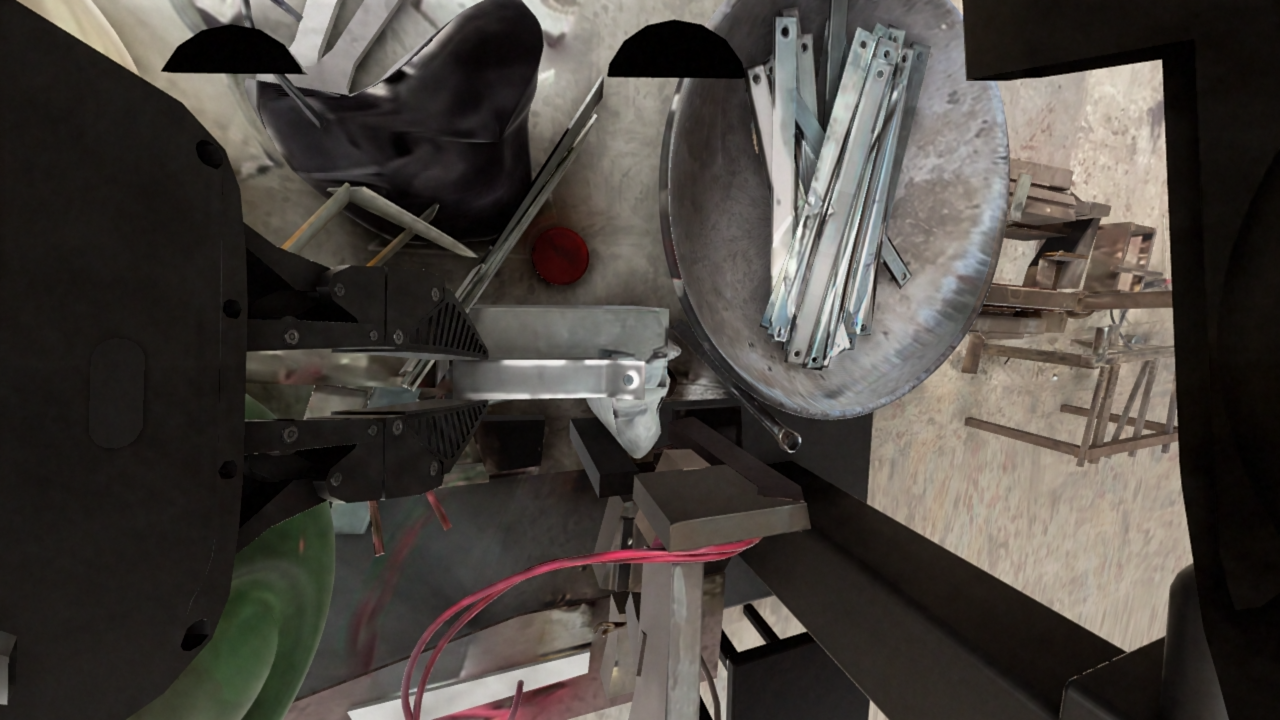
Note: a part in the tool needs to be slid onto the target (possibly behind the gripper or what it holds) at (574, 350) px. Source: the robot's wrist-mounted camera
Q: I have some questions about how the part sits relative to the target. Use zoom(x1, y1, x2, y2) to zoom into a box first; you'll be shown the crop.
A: zoom(240, 40, 780, 580)
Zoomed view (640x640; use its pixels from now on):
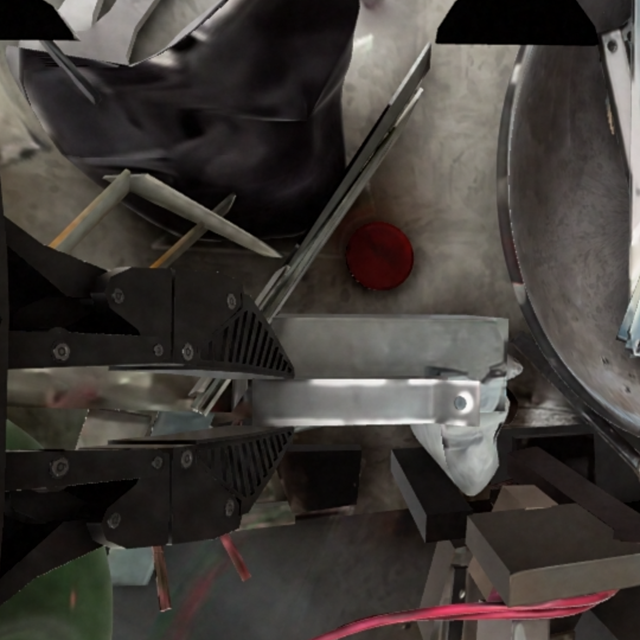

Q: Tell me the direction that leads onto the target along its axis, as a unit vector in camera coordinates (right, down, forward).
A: [-0.31, -0.15, 0.94]

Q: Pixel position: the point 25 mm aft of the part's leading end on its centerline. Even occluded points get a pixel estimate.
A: [366, 397]

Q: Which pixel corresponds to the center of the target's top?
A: [396, 368]

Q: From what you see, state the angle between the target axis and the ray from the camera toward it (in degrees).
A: 12

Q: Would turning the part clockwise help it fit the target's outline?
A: No.

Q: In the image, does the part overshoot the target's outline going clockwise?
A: Yes.

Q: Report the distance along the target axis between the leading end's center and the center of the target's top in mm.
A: Hard to tell from nearly end-on: probably 7 to 36 mm. A look from the side would settle it.

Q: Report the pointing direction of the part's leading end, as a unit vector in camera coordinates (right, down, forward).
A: [-0.35, -0.04, 0.94]

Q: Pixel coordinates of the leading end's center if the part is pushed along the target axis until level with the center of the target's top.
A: [356, 390]

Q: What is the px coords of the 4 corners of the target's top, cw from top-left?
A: [266, 316], [509, 318], [506, 411], [270, 424]

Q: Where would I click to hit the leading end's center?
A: [358, 393]

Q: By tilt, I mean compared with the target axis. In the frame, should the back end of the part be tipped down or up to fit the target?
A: down

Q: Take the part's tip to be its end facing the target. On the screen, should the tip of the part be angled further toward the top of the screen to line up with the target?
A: Yes

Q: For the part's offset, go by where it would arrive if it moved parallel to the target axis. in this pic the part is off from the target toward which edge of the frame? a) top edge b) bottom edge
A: b

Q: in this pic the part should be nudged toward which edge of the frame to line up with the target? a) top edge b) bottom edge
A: a

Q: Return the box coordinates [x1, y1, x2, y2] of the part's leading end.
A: [258, 375, 447, 414]
